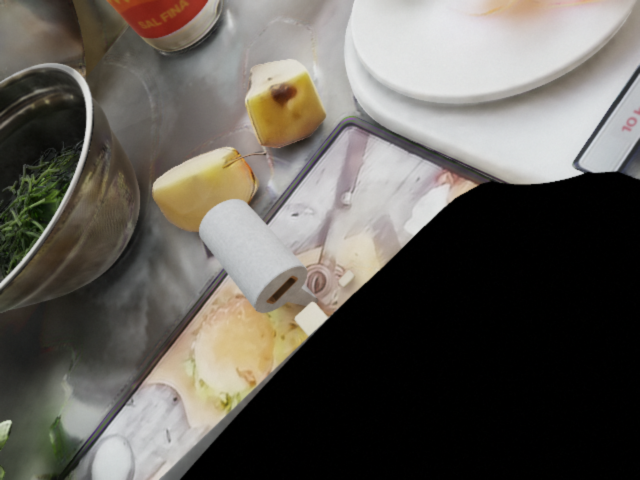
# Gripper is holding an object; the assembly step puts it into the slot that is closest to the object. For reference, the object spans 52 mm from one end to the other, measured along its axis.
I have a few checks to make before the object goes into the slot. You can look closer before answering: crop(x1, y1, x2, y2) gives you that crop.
crop(250, 240, 350, 340)
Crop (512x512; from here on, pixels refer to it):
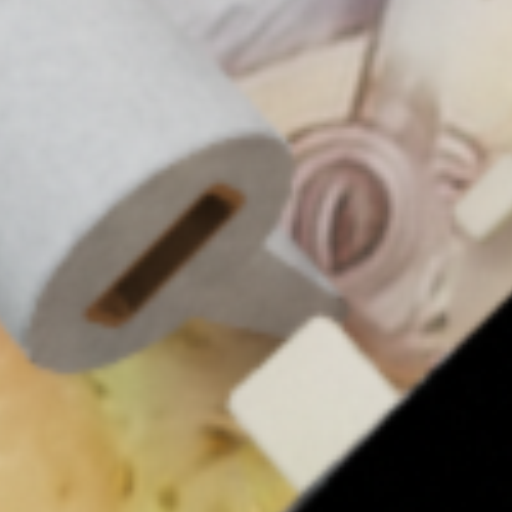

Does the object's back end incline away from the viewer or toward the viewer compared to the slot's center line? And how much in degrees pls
0°
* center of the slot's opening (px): (167, 256)
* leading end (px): (276, 357)
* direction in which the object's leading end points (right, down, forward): [-0.63, -0.64, 0.44]
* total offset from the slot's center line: 1.6 mm
